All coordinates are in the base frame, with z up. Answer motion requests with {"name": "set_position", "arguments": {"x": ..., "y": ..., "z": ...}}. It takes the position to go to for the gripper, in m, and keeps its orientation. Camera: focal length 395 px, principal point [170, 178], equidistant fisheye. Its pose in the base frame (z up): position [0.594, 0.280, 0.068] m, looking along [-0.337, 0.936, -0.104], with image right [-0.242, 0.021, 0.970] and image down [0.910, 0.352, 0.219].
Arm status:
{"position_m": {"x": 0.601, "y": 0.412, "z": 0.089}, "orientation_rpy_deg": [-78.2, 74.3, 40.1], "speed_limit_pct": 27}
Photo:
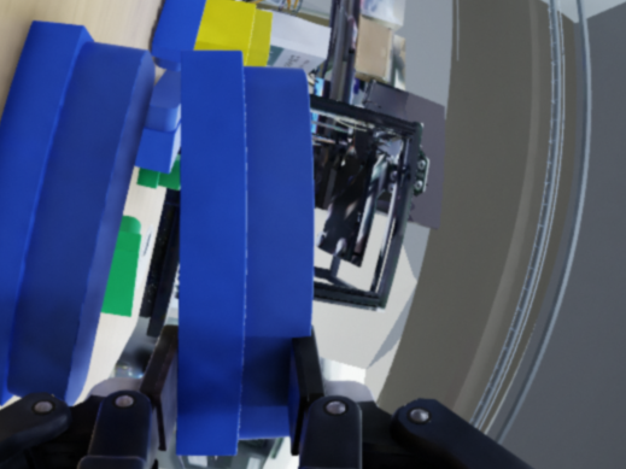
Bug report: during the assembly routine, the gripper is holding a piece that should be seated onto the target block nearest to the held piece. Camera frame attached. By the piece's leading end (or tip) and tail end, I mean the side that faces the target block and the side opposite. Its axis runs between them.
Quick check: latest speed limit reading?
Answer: 27%
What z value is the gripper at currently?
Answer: 0.089
